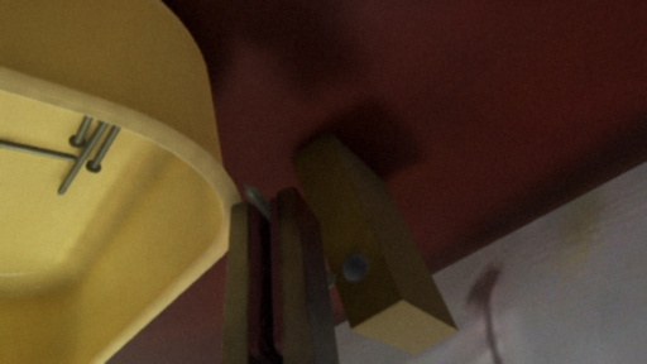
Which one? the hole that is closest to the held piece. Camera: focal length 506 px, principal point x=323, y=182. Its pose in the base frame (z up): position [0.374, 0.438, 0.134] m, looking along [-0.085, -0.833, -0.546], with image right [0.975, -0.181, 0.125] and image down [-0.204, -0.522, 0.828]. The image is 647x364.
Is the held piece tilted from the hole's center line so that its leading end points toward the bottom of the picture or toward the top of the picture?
down
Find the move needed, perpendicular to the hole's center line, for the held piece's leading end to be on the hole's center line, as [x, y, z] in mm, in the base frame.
[4.1, 1.7, -6.7]
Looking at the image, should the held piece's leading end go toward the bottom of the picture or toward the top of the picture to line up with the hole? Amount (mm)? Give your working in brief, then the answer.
Leading end at x=327, y=279, hole at x=354, y=267
Gap along the axis ≈ 12.6 mm
Pushed straight in, it lands at x=346, y=289
Its miss has a component of 23.0 px toward the bottom of the picture
Scale that way ≈ 2.9 px/mm
Offset = 23.0 / 2.9 = 7.9 mm
Answer: up, 7.9 mm
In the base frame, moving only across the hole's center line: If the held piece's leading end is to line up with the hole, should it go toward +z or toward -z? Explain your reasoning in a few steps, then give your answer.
Move toward the bottom of the picture ≈ -7.9 mm, along [-0.62, -0.25, 0.74]
Move further from the camera ≈ 1.2 mm, along [-0.69, -0.28, -0.67]
z: -7.9 × 0.74 + 1.2 × -0.67 = -6.6 mm
Answer: -z
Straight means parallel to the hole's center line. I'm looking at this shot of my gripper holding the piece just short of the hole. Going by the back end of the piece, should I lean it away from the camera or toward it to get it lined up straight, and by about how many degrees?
Away from the camera, 7°
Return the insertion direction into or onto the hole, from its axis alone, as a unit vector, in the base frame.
[0.38, -0.92, 0.00]
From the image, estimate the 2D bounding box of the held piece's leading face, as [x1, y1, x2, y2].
[319, 271, 336, 288]
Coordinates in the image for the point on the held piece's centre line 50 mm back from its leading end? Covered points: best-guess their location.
x=260, y=203
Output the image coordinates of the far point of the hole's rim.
x=344, y=262
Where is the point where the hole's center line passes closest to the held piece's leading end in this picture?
x=336, y=257
